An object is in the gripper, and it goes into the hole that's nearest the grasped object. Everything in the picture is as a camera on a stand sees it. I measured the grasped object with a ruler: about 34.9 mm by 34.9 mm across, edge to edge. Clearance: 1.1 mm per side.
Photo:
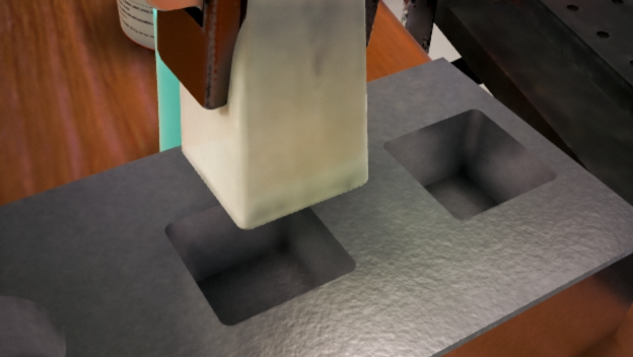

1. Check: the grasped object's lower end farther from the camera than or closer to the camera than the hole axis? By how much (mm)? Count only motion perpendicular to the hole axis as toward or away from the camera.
Farther, 10 mm
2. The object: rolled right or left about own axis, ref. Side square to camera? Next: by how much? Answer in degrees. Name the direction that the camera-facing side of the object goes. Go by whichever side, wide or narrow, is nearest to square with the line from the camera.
Right, 28 degrees
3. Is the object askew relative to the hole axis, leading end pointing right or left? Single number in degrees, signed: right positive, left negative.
1
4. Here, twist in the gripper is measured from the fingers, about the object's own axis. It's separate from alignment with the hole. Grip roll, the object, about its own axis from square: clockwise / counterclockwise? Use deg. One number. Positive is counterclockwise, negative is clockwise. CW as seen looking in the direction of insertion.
-7
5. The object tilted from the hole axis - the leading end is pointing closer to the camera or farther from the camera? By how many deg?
Closer, 2 degrees
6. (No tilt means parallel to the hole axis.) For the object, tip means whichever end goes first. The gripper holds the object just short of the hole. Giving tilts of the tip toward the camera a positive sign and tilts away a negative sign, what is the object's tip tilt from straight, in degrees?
+2°
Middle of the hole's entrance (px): [258, 246]
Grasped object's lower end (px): [273, 166]
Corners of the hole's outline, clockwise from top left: [161, 226], [286, 179], [360, 267], [225, 329]
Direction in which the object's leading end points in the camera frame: [-0.02, 0.76, 0.65]
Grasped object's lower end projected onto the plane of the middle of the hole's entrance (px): [273, 218]
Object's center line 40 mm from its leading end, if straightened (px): [271, 24]
